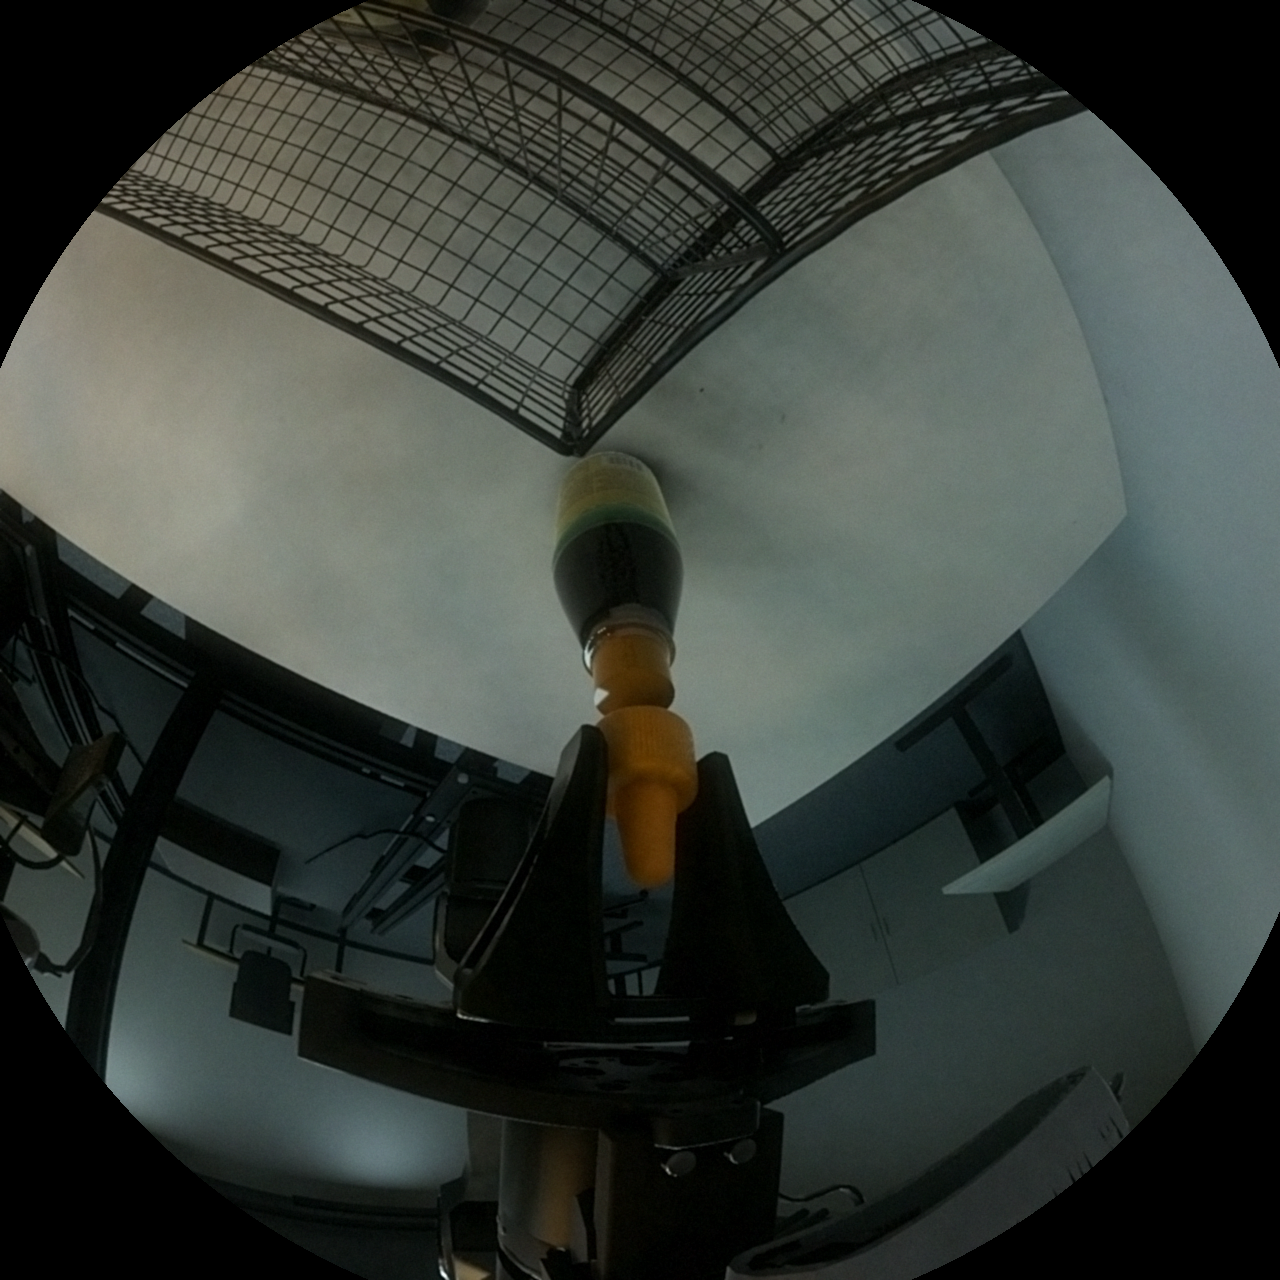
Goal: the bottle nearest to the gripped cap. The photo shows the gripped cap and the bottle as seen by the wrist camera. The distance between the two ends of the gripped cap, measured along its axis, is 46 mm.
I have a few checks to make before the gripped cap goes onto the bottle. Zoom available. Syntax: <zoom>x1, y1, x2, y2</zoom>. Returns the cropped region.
<zoom>450, 580, 800, 930</zoom>
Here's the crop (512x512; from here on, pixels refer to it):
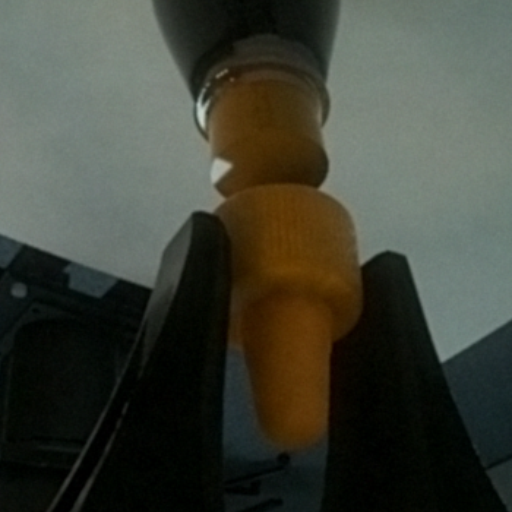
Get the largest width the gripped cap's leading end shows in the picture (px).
154
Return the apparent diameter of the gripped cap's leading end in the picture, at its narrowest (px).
99
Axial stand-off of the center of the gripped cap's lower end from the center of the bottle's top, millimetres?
13.6 mm
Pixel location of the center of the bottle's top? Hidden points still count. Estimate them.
(270, 172)
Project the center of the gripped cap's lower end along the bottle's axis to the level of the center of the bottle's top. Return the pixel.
(271, 186)
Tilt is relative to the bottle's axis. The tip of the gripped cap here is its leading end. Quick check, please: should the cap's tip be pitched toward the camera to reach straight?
Yes
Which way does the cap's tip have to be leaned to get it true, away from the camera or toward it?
Toward
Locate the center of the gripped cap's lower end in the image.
(278, 236)
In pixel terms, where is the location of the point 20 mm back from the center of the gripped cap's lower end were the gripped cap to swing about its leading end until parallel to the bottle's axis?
(289, 320)
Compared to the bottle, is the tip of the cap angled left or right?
Right.
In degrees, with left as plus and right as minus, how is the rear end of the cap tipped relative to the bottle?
+2°
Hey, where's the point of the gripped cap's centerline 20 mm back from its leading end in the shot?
(284, 317)
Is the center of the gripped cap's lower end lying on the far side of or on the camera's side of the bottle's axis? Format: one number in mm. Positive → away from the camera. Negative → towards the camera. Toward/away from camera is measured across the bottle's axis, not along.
4.5
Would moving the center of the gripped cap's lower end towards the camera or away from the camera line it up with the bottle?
towards
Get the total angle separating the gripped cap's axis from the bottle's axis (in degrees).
5
